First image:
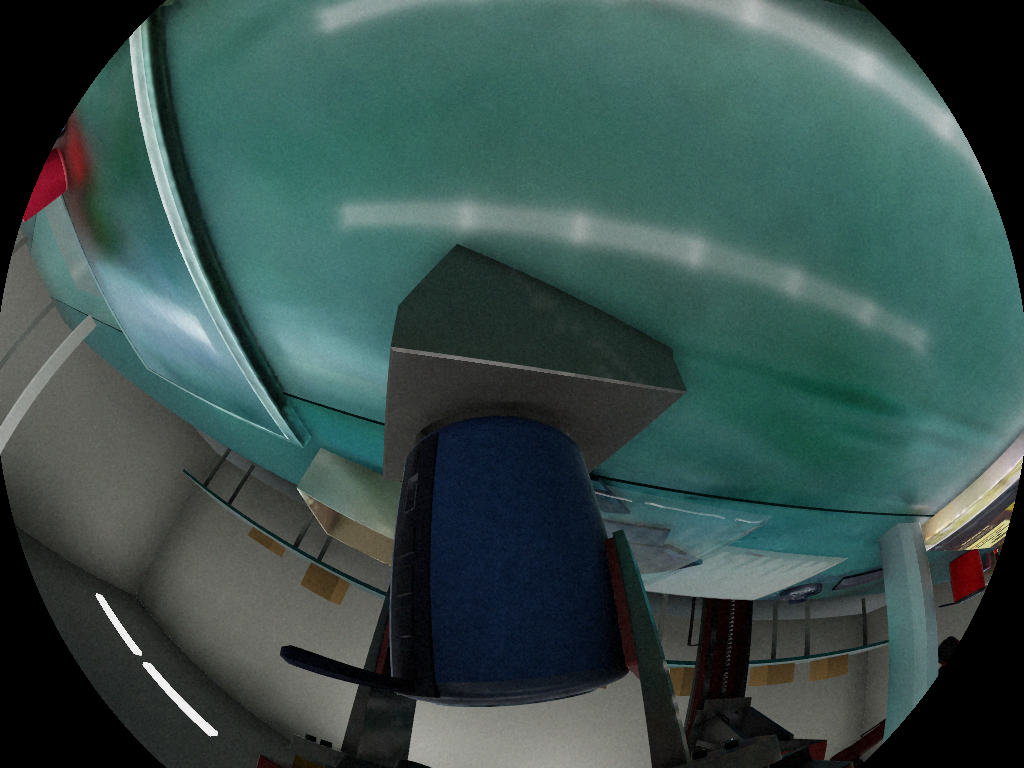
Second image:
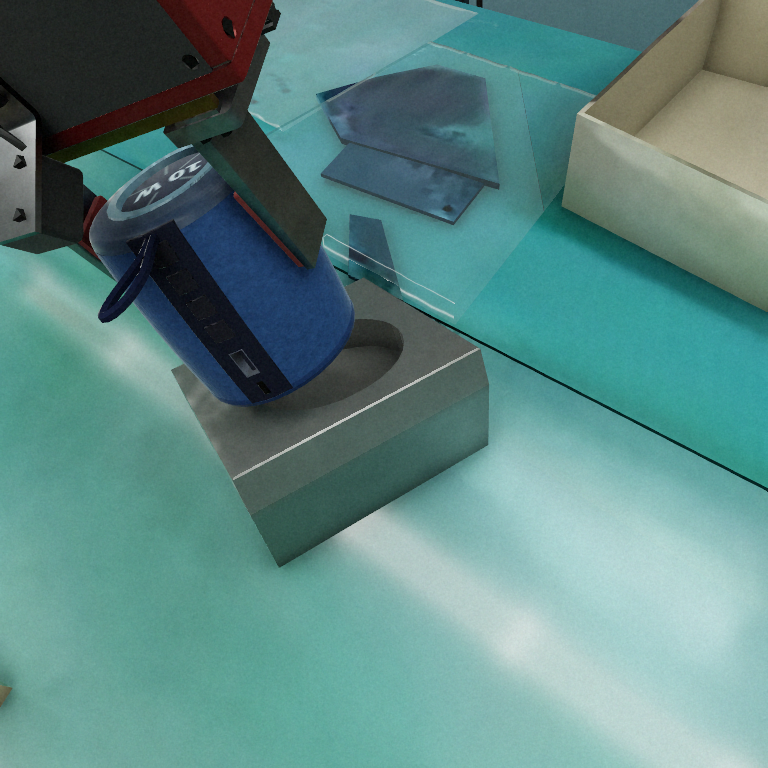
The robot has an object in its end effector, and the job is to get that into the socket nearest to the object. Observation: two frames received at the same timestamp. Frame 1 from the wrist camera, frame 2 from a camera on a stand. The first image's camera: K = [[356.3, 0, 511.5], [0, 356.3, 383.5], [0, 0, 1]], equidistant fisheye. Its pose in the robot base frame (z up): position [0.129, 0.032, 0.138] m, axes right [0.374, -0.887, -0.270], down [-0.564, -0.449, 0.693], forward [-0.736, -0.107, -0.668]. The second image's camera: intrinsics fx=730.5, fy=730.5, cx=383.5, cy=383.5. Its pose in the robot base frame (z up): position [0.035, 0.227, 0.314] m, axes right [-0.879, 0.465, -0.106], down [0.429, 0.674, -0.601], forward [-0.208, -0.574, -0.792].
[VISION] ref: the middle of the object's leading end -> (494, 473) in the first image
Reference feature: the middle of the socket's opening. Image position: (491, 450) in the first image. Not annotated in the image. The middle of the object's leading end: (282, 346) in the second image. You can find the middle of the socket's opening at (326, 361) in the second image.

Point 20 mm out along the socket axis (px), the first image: (494, 488)
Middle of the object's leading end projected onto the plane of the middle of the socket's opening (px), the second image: (297, 382)
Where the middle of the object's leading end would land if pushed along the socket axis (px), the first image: (491, 432)
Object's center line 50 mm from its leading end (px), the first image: (503, 591)
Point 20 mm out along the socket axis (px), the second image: (312, 325)
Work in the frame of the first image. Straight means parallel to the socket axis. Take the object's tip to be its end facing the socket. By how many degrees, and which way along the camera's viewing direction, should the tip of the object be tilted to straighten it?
12° toward the camera
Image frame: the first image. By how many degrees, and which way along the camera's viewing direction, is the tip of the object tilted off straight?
12° away from the camera
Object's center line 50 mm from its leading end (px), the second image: (221, 259)
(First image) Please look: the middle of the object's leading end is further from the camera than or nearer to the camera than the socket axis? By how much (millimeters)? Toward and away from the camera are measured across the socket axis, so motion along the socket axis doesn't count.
Nearer, 18.6 mm
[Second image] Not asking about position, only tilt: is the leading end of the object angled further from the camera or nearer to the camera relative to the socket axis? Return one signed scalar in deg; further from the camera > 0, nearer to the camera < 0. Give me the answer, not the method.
6
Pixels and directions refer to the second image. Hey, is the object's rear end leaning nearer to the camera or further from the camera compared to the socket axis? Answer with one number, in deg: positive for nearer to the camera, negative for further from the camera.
6
